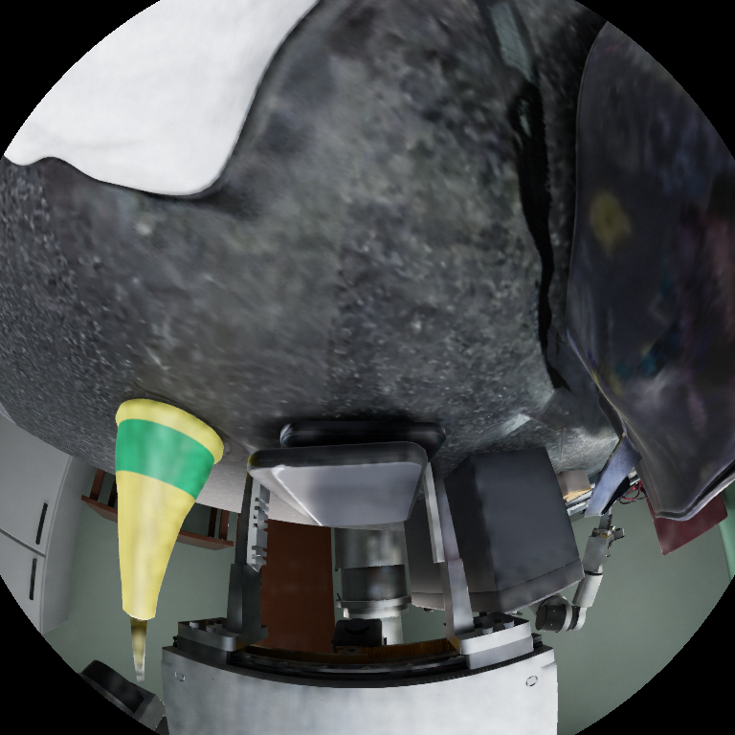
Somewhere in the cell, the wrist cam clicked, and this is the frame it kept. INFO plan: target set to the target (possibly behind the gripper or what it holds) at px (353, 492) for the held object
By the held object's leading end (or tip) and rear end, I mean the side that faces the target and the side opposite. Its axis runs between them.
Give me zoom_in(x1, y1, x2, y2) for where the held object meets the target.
zoom_in(230, 290, 580, 640)
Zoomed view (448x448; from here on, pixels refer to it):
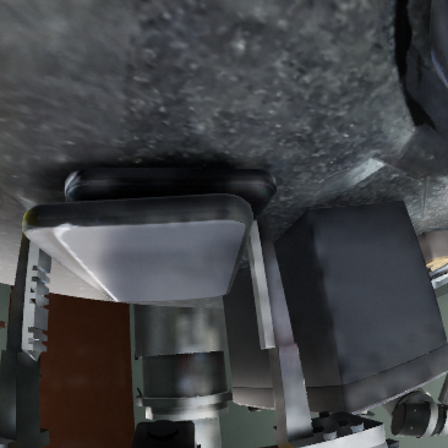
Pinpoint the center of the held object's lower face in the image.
[156, 259]
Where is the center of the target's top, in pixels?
[157, 259]
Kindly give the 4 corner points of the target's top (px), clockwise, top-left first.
[66, 188], [280, 188], [200, 288], [94, 289]
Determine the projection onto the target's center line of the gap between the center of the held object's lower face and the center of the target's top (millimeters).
4
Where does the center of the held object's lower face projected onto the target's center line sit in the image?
[158, 266]
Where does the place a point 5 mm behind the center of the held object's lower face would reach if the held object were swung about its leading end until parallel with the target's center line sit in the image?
[157, 269]
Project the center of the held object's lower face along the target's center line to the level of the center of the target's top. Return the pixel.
[156, 251]
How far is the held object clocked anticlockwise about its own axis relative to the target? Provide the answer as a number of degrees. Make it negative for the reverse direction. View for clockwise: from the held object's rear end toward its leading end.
12
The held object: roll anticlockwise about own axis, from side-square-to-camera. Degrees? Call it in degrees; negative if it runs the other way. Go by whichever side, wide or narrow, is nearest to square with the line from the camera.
6
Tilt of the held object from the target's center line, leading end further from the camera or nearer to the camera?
nearer
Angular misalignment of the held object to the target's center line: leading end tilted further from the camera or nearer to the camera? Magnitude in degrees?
2° nearer
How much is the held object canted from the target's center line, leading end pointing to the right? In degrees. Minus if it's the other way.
1
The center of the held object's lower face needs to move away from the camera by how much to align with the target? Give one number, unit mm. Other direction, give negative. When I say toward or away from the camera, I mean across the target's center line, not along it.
13
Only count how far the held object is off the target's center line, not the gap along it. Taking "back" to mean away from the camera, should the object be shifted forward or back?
back
